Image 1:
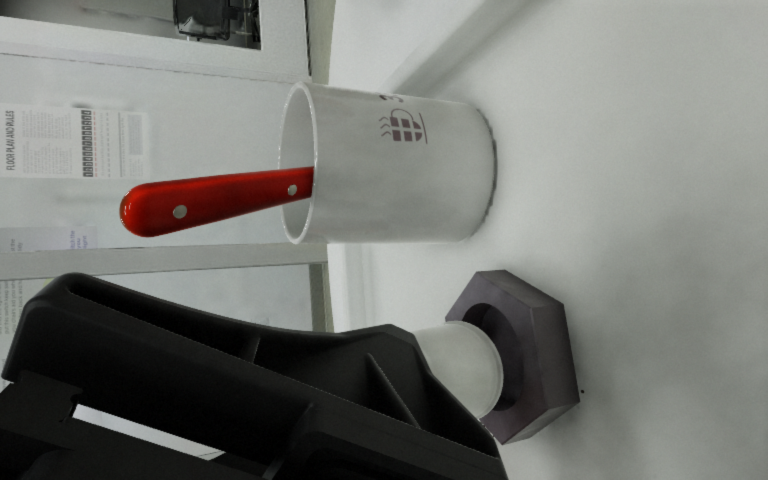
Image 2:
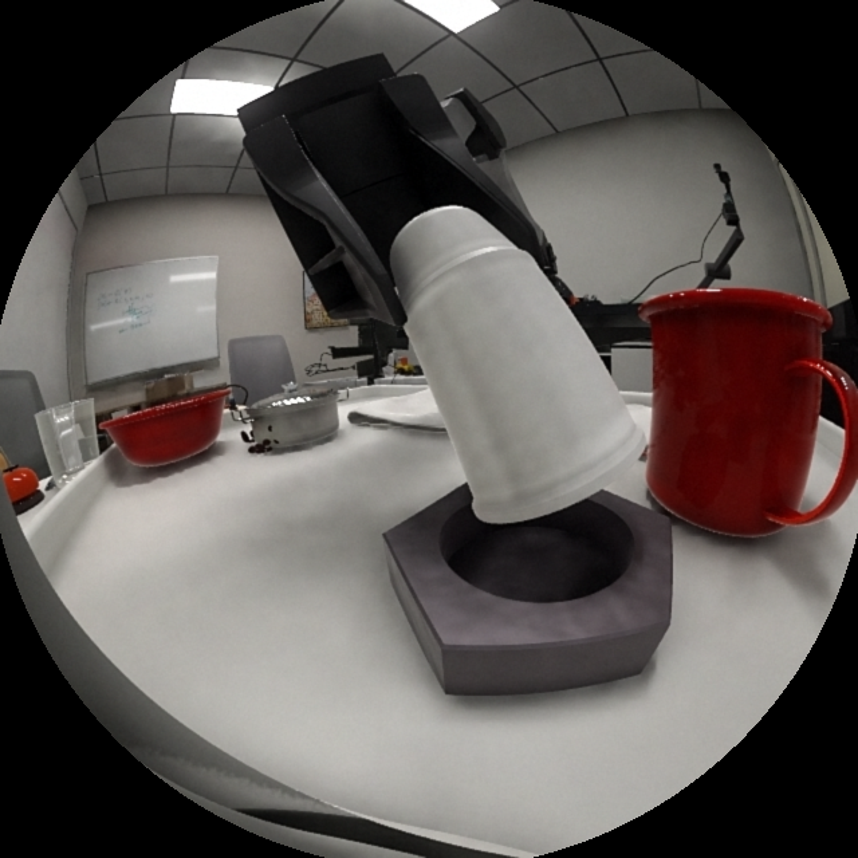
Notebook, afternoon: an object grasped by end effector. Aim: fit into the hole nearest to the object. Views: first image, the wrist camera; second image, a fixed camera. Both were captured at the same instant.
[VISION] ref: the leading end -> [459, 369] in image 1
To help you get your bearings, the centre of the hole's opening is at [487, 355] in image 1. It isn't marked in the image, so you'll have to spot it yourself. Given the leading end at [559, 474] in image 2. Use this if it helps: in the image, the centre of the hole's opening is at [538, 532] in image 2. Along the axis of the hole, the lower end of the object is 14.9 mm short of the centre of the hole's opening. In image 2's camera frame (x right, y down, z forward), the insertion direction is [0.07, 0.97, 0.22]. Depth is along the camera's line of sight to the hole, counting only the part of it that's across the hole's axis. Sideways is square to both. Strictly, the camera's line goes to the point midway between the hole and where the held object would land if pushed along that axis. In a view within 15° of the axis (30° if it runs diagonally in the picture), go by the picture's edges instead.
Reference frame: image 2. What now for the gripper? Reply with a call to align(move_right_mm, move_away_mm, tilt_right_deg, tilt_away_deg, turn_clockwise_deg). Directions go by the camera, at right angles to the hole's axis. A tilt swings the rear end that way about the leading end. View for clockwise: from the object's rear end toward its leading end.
align(-4.3, -3.4, 26, -5, 0)

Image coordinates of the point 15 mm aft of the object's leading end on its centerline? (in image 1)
[441, 373]

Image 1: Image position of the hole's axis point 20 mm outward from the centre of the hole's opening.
[452, 361]

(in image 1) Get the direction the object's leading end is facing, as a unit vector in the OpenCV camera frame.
[0.65, 0.10, 0.75]

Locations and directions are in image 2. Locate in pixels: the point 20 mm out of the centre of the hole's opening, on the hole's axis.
[543, 458]

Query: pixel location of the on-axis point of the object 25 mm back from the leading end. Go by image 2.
[516, 380]

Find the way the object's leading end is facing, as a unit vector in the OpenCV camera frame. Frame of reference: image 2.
[0.43, 0.90, -0.05]

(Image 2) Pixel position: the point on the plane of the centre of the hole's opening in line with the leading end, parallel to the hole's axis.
[555, 526]

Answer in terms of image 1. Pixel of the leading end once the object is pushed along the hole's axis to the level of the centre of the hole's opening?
[485, 365]
